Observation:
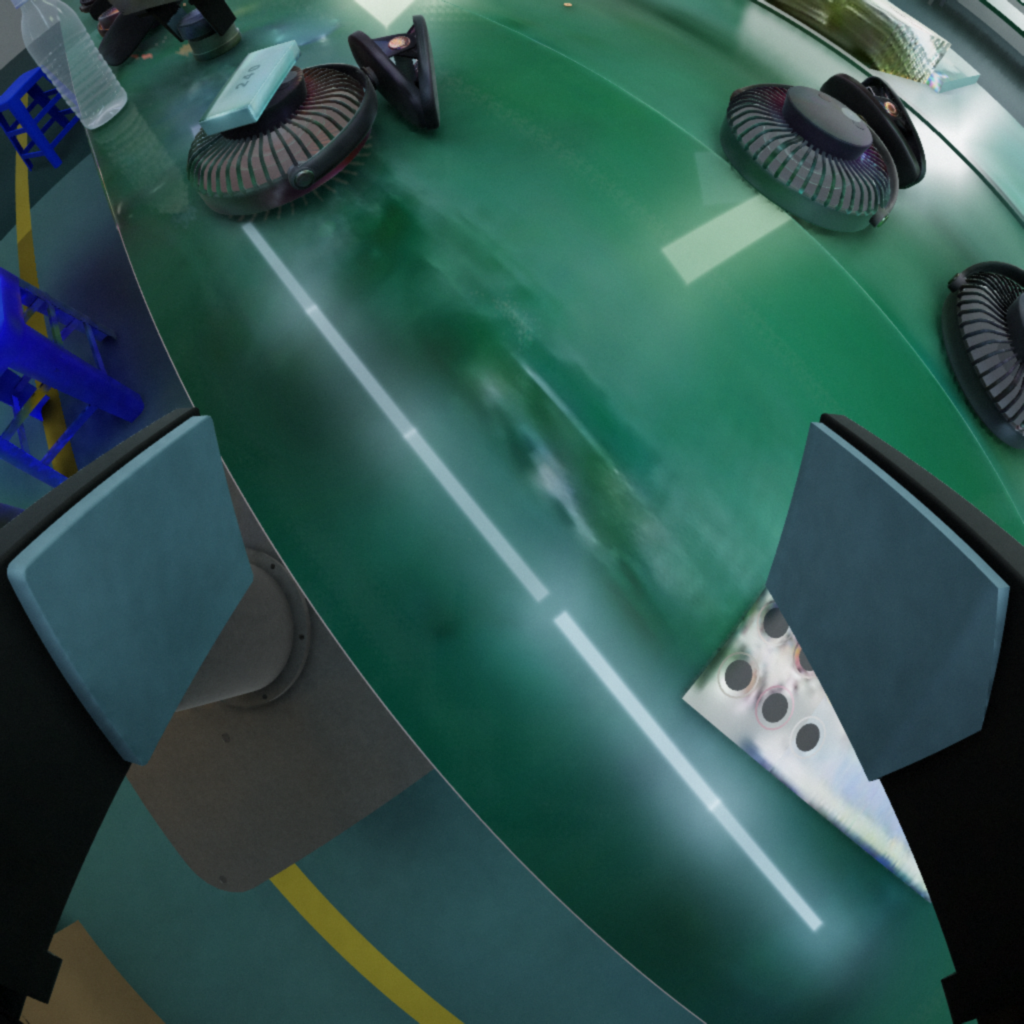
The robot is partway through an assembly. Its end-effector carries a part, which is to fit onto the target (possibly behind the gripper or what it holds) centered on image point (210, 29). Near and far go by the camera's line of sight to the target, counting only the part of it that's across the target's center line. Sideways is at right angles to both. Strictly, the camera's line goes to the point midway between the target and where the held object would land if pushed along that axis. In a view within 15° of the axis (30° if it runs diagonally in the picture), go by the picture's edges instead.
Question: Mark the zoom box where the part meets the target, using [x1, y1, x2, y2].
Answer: [160, 0, 260, 100]
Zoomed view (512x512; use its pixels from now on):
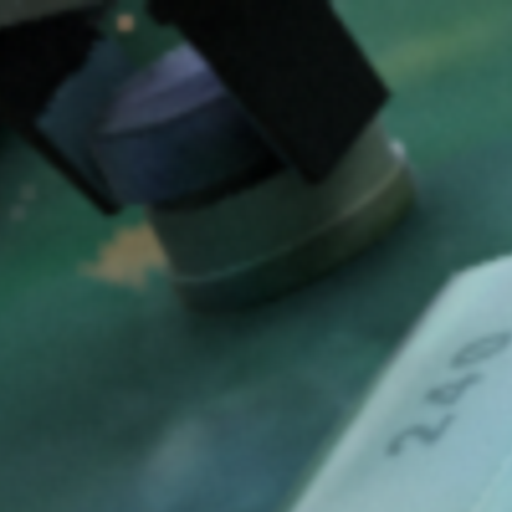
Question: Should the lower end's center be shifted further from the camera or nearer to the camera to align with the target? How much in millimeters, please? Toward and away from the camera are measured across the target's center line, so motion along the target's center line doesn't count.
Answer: Can't tell exactly from this view: somewhere between 4.0 mm nearer and 16.0 mm further. I'd look again from closer, or from another side.
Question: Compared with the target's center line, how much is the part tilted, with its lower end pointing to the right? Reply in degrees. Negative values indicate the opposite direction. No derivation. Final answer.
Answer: -0.3
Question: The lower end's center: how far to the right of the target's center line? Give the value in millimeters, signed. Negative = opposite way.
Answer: -2.1
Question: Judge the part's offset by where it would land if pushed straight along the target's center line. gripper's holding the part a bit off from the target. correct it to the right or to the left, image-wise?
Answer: to the right
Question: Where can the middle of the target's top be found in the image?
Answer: x=256, y=151
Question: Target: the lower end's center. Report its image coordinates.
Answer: x=236, y=130
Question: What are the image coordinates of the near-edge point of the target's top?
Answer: x=270, y=180
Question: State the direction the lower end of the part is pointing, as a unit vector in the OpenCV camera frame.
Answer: [-0.02, 0.16, 0.99]
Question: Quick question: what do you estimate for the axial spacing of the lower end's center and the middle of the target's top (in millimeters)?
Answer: 8.4 mm
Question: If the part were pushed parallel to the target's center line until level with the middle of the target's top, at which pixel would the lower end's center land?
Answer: x=248, y=156
